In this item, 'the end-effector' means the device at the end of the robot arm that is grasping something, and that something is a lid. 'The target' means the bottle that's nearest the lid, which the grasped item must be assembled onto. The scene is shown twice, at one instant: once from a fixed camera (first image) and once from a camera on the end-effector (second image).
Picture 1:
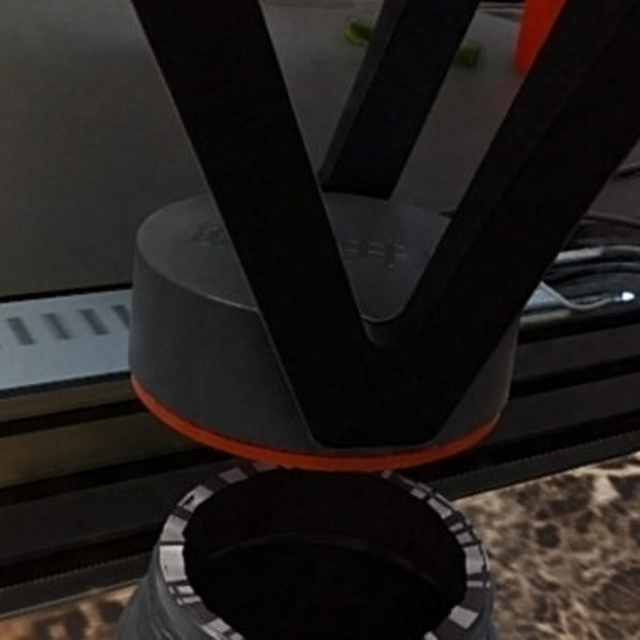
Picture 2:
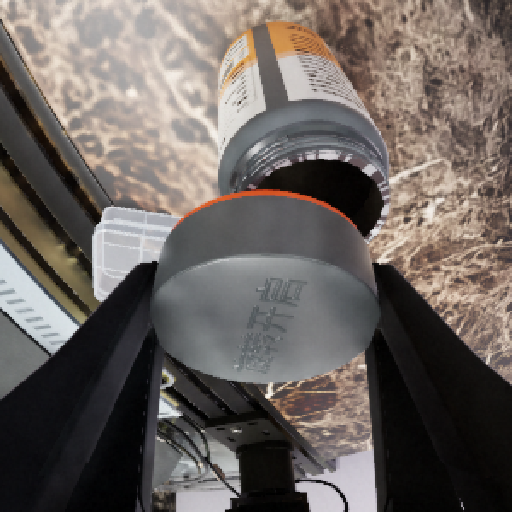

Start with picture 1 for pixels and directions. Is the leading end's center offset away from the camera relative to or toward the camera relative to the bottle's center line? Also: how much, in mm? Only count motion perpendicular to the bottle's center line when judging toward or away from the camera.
Away, 14.5 mm

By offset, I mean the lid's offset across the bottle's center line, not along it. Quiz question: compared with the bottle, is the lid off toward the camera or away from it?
Away from it

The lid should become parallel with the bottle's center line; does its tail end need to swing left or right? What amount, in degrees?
Right, 1.3°

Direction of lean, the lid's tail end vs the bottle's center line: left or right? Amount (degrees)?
Left, 1.3°

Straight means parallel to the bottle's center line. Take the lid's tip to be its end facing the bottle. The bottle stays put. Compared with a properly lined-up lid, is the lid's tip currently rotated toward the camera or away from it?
The tip is rotated 4.6° toward the camera.

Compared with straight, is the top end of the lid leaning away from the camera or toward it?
Away
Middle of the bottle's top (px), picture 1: (329, 550)
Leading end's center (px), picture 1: (321, 378)
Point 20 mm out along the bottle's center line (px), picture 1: (349, 421)
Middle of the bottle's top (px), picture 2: (315, 216)
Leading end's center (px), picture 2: (265, 268)
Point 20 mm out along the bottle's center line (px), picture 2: (328, 270)
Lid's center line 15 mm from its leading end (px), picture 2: (264, 318)
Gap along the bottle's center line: 17.1 mm
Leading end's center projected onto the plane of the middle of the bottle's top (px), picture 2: (259, 221)
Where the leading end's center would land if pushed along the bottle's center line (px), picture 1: (306, 481)
